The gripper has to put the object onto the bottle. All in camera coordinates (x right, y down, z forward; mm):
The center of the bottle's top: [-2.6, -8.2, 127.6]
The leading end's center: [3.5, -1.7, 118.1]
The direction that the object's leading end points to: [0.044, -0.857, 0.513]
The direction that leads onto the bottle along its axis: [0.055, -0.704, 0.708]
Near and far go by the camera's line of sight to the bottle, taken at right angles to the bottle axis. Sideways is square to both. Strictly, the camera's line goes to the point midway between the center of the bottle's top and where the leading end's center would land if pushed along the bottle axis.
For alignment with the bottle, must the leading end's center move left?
yes
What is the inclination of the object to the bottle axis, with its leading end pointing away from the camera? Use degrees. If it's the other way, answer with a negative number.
-14
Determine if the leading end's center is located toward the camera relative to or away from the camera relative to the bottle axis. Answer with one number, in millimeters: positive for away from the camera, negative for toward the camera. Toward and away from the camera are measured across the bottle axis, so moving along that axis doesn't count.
-2
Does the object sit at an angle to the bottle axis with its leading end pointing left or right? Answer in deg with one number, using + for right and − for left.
-1
